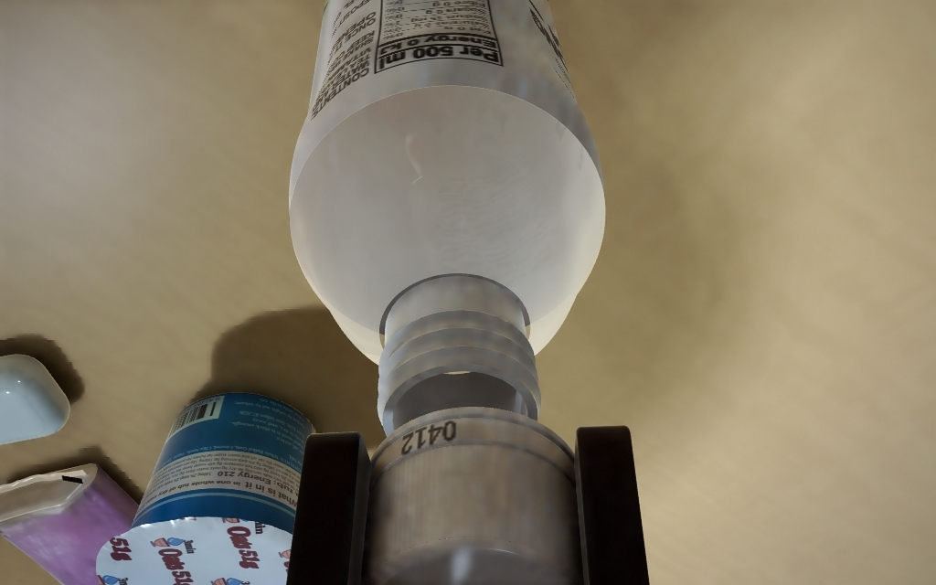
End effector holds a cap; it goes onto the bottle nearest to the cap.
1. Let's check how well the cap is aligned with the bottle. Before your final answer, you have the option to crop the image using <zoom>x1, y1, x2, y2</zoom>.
<zoom>270, 200, 650, 580</zoom>
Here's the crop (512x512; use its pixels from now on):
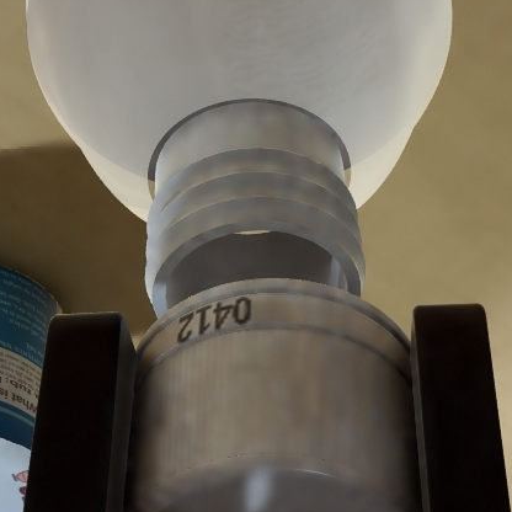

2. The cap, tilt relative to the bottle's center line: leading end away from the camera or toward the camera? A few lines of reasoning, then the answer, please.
If it were straight, the cap would be seen about 52° from end-on
It's seen about 47° from end-on
Its rear end leans 52 - 47 = 5° toward the camera, so its leading end points away from the camera
=> Away

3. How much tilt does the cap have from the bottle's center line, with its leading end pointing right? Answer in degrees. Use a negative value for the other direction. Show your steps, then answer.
Leading end at [275, 385]
10 mm back along its center line: [274, 456]
If it were straight, that would be at [281, 461]
The difference has a component of 6.4 px left
At about 9.57 px/mm, that's 6.4 / 9.57 = 0.7 mm
Its rear end leans asin(0.7 / 10) = 4° that way, so its leading end points right
=> +4

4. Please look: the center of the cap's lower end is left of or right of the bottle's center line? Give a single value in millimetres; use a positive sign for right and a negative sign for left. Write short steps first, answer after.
Leading end at [275, 385], bottle at [256, 295]
Gap along the axis ≈ 13.3 mm
Pushed straight on, it lands at [269, 295]
Its miss has a component of 12.5 px right
Scale that way ≈ 8.37 px/mm
Offset = 12.5 / 8.37 = 1.5 mm
=> +1.5

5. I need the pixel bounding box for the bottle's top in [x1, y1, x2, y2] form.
[152, 220, 361, 363]

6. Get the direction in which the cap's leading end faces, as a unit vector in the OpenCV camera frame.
[0.02, -0.57, 0.82]
